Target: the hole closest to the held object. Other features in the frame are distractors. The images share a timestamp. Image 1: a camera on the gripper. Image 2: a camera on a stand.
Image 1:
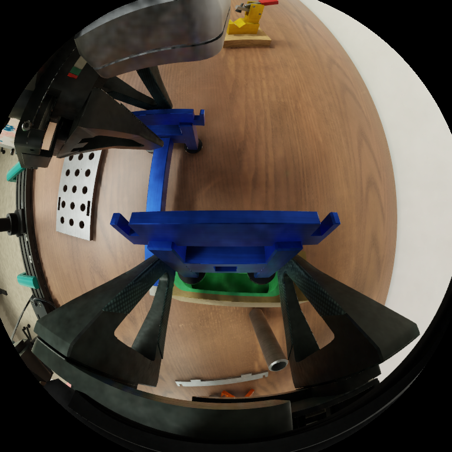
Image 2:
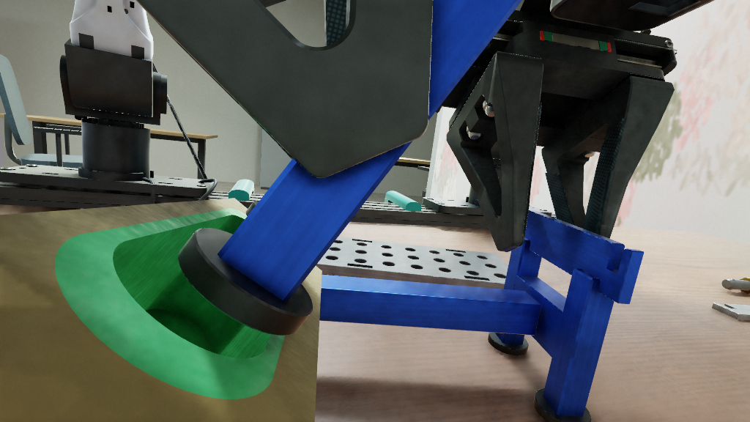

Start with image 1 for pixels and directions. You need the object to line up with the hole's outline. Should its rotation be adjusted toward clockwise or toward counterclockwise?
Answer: It should be adjusted toward clockwise.

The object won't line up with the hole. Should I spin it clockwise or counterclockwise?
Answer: Spin it 4° clockwise.

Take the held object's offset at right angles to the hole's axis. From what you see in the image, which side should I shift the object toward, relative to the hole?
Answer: The right

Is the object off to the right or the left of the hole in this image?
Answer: The left

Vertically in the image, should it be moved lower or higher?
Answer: Lower

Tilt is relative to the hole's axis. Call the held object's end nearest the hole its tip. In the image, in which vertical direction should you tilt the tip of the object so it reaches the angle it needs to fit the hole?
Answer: Down

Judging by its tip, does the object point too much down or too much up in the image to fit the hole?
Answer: up

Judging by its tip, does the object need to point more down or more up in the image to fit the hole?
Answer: down
